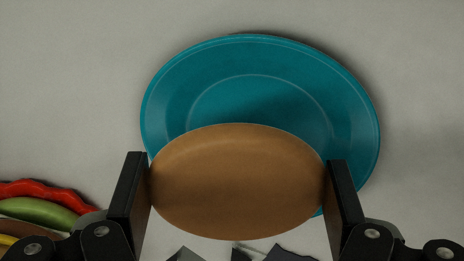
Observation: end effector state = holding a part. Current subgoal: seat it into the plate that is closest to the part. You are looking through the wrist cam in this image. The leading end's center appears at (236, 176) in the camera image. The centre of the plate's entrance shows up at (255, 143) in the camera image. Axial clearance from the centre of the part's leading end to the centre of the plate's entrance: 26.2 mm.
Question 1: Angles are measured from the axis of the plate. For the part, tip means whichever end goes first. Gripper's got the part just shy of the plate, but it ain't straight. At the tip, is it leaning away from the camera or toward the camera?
Toward
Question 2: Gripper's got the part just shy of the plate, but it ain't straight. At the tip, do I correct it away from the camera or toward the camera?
Away
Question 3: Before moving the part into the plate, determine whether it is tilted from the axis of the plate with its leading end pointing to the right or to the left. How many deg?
left, 10°
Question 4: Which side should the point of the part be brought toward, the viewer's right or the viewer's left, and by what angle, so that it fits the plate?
The viewer's right, 10°
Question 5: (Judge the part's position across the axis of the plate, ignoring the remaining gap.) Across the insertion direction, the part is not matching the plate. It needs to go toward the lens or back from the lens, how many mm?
Back from the lens, 4.5 mm.
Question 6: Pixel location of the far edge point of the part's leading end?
(226, 221)
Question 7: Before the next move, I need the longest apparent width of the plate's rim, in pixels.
219 px
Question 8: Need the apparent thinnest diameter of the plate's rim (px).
166 px
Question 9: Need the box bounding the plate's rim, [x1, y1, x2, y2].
[149, 48, 366, 216]
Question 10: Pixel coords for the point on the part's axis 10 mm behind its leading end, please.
(237, 199)
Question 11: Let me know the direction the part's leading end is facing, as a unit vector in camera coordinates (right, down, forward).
[0.00, -0.76, 0.66]
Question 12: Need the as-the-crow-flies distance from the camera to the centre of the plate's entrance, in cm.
21.8 cm
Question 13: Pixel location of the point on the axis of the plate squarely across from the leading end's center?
(246, 187)
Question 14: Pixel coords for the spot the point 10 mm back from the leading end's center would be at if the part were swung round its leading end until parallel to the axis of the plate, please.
(232, 196)
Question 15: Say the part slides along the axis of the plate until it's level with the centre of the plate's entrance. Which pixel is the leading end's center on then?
(246, 133)
